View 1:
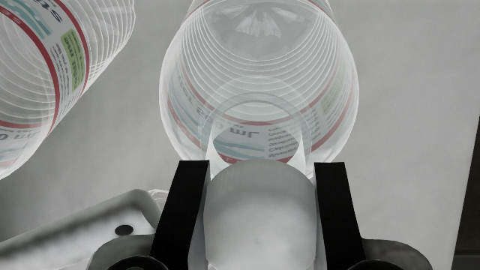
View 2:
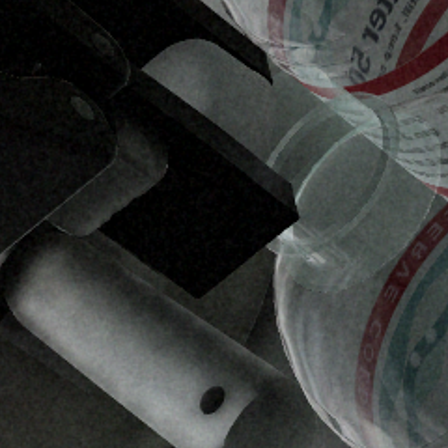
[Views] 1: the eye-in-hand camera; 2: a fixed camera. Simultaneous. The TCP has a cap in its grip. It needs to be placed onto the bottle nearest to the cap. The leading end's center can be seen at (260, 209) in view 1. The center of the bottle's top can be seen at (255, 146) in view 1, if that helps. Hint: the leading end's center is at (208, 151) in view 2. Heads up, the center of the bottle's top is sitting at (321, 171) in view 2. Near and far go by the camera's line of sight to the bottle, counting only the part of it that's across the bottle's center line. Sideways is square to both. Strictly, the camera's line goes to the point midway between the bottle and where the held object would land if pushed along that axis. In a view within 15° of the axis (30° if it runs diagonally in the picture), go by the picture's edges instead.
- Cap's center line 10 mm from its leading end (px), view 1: (259, 236)
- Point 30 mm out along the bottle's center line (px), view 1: (254, 211)
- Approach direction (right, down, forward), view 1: [0.04, -0.43, 0.90]
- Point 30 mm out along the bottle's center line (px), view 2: (189, 67)
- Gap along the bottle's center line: 16.8 mm
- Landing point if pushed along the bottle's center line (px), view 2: (282, 207)
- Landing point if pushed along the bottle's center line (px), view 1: (261, 174)

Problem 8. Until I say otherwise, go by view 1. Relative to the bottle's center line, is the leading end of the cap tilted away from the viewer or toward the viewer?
Toward

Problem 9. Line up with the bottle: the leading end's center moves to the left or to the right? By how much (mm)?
1.5 mm left

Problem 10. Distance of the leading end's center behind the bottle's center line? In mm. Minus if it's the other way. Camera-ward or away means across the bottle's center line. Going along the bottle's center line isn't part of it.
8.2
